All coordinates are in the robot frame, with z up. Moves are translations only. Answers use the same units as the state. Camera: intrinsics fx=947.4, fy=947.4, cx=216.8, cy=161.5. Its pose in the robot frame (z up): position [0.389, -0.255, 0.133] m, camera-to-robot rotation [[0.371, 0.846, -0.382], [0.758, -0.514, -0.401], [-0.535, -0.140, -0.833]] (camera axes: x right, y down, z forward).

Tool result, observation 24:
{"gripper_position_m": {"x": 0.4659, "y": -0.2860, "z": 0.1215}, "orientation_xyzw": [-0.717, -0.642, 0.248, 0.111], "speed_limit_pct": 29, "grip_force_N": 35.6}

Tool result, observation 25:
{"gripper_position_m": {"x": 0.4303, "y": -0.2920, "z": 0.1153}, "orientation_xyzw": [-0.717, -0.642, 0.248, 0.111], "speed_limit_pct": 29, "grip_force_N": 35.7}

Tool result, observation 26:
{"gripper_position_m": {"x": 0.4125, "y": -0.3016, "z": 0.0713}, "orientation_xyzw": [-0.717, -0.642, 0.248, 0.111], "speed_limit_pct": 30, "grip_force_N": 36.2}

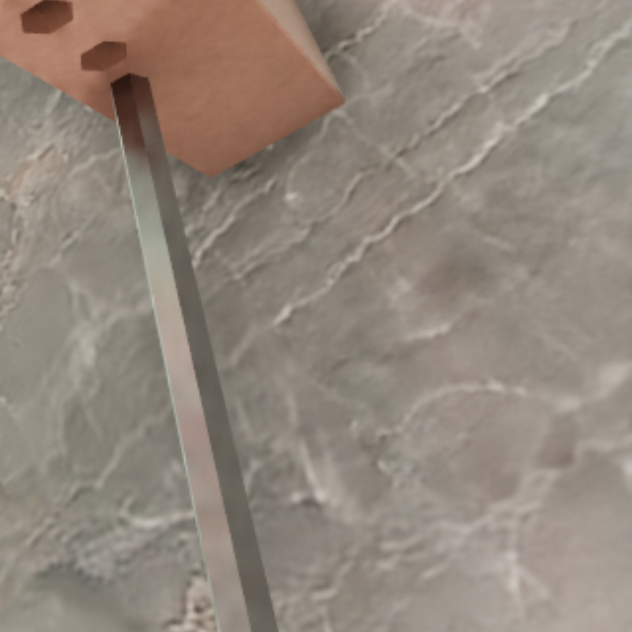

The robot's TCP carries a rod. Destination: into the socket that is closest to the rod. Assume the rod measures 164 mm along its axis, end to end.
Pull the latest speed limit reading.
30%
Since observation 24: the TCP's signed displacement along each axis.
{"x": -0.0534, "y": -0.0156, "z": -0.0502}
